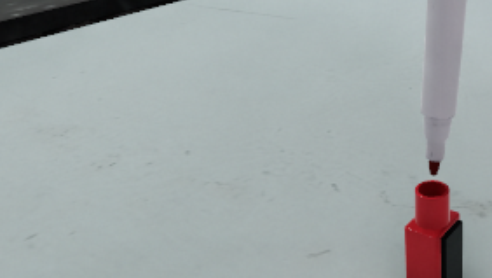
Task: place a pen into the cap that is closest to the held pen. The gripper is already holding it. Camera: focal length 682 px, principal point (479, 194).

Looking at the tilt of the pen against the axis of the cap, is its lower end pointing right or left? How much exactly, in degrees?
5 degrees left
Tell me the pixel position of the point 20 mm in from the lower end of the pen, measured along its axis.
(438, 105)
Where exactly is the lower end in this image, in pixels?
(433, 174)
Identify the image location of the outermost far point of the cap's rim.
(432, 181)
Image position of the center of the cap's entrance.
(432, 189)
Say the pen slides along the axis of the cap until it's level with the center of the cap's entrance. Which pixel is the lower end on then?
(433, 183)
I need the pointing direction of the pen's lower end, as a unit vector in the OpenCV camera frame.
[-0.10, 0.85, 0.52]
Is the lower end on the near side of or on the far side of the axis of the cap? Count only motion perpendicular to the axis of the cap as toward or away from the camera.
far side
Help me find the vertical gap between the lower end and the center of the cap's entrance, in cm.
0.27
